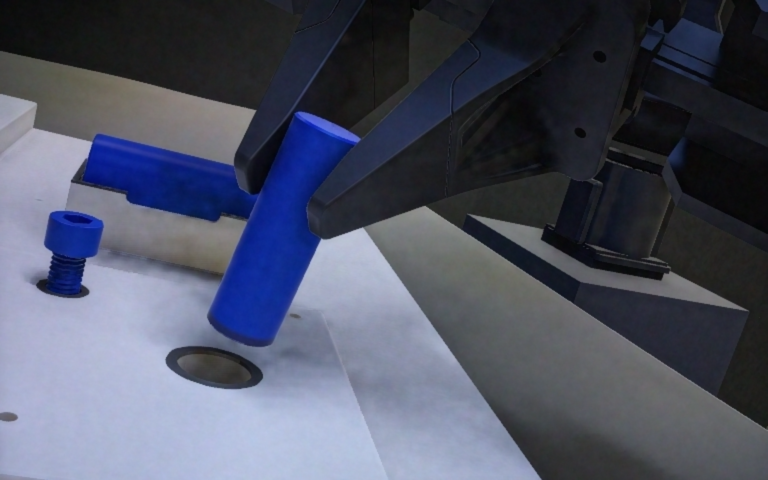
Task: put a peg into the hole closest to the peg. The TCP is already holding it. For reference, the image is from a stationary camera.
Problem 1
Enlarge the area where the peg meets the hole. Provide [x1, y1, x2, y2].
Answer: [100, 30, 480, 410]
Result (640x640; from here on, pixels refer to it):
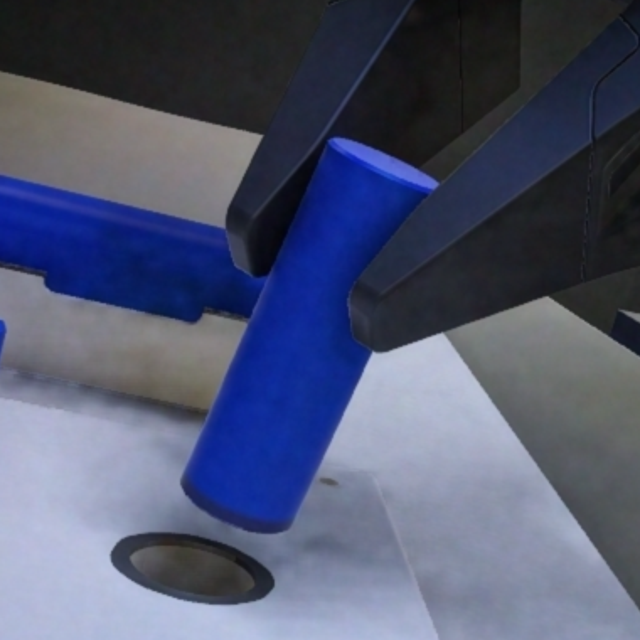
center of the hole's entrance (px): (193, 566)
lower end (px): (235, 503)
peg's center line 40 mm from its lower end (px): (357, 234)
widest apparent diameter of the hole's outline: 128 px
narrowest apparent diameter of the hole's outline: 50 px
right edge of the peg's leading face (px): (291, 525)
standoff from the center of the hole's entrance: 10 mm
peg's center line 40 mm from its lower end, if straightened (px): (310, 215)
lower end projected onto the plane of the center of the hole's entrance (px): (217, 572)
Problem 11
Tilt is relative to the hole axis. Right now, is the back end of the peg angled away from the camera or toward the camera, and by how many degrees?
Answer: Toward the camera, 2 degrees
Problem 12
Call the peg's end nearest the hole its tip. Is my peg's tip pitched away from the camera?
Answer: Yes.
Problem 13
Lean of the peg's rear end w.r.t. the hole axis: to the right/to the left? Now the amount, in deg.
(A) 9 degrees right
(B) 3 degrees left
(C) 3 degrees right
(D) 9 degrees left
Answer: A
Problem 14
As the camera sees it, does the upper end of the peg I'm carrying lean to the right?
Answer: Yes
